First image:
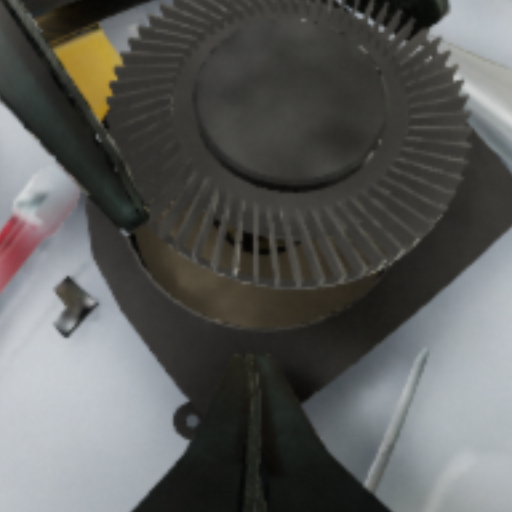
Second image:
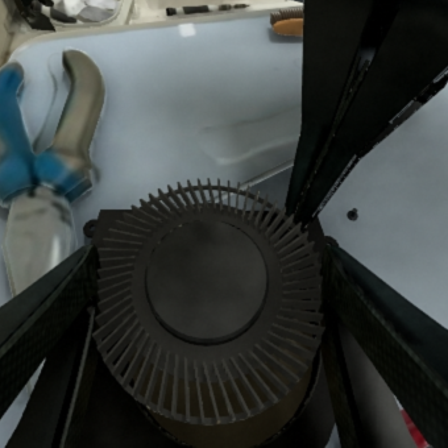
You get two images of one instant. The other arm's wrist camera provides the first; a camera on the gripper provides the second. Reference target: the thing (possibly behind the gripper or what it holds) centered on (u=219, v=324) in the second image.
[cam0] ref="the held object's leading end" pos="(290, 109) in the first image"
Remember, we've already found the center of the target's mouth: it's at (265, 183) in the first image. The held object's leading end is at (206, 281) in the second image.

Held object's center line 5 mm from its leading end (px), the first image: (291, 92)
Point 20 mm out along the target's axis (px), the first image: (266, 133)
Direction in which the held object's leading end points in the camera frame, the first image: [0.06, 0.38, 0.92]
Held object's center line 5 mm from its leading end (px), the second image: (206, 273)
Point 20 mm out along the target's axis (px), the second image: (218, 303)
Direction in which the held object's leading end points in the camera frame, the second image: [0.04, 0.69, 0.73]
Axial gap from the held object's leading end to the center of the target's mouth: 28.4 mm
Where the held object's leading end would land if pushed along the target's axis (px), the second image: (210, 315)
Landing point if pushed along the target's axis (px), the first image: (283, 185)
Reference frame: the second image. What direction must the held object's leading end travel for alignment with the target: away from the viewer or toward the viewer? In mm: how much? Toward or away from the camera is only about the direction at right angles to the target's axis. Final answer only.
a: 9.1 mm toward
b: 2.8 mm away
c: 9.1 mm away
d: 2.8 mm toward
d
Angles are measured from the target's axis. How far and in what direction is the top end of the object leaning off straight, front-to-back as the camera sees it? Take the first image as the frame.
2° toward the camera
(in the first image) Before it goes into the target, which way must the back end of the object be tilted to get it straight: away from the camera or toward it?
The back end must be tilted 2° away from the camera.
